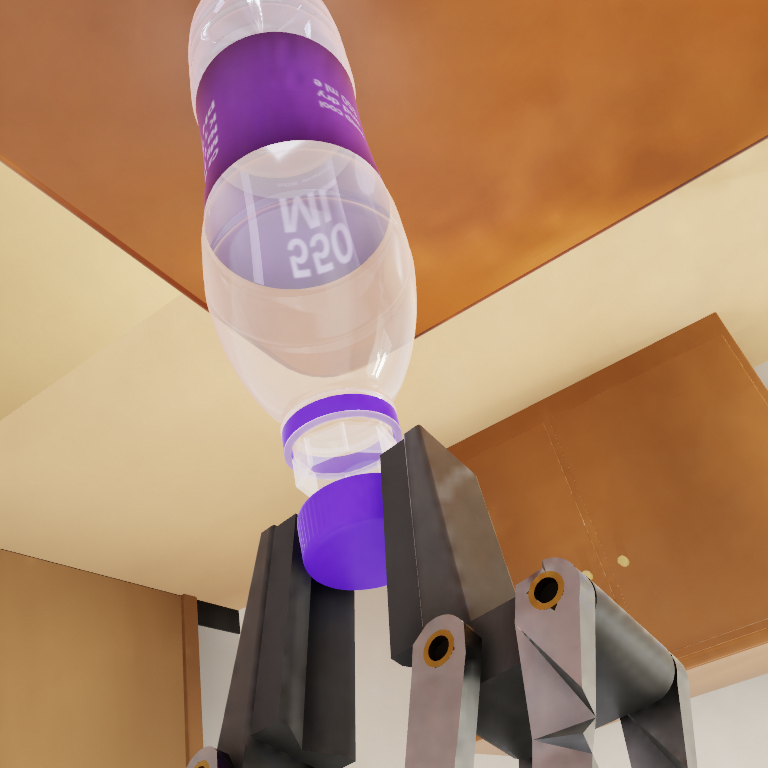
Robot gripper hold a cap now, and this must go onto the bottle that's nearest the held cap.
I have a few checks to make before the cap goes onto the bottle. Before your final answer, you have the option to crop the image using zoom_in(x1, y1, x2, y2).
zoom_in(220, 380, 430, 590)
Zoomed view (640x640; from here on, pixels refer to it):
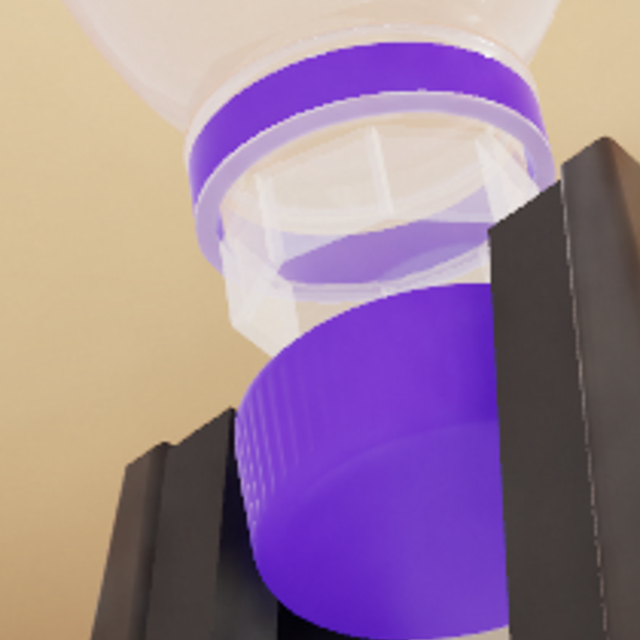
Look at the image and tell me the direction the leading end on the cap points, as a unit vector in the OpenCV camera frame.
[-0.18, -0.69, 0.70]
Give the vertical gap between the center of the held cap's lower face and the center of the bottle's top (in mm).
11 mm
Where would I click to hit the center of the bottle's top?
(395, 295)
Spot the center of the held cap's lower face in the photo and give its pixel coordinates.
(438, 410)
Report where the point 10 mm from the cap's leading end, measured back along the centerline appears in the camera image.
(458, 517)
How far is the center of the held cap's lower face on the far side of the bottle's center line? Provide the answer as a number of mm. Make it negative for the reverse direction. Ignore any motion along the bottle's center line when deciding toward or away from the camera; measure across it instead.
0
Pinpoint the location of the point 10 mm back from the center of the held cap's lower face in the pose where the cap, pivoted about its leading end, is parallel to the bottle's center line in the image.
(461, 525)
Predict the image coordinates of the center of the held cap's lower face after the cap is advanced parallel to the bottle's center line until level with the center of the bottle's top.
(413, 292)
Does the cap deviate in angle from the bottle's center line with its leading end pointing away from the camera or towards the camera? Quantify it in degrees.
away, 9°
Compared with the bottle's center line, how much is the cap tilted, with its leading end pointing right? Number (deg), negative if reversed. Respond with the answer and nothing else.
1
